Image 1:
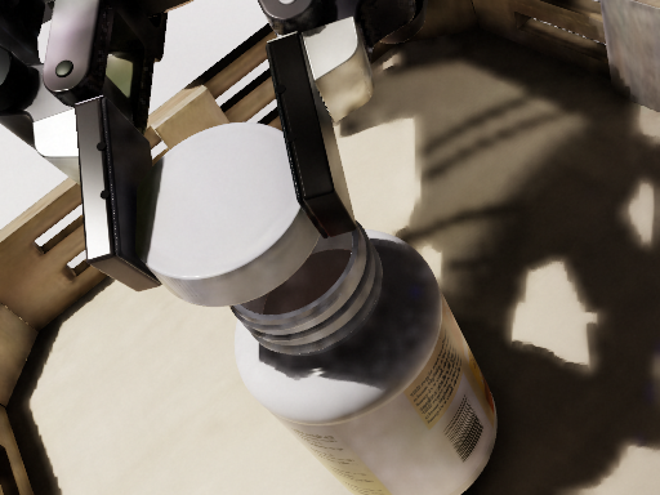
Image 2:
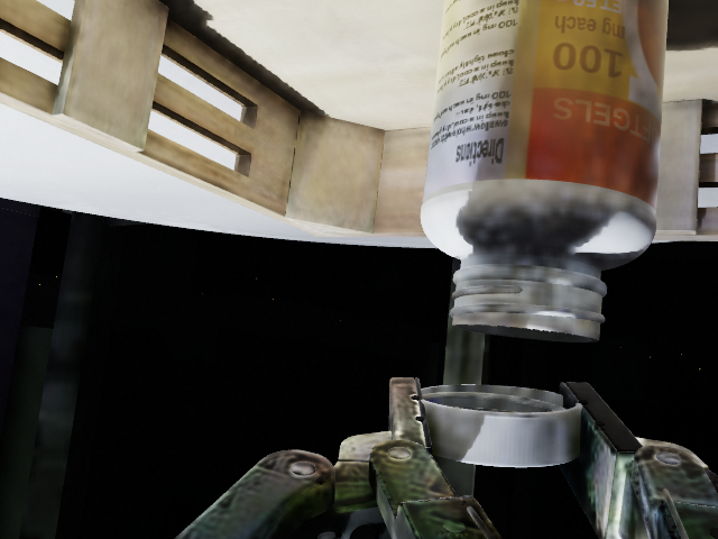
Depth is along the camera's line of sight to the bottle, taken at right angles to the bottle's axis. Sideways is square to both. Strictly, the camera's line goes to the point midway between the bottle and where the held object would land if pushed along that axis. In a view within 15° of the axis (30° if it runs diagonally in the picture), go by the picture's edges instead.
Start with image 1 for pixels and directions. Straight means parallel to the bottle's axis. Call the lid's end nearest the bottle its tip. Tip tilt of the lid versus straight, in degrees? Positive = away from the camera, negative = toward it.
+8°
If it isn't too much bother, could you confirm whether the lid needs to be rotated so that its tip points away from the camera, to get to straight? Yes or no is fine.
No
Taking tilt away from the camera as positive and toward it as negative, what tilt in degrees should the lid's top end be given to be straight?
+8°
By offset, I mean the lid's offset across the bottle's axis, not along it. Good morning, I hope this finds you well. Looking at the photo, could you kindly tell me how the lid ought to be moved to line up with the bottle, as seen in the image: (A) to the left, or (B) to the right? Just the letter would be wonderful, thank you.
B
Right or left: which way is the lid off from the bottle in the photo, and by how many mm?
Left, 5.3 mm
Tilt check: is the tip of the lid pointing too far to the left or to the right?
left
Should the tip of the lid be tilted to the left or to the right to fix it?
The tip should be tilted to the right.
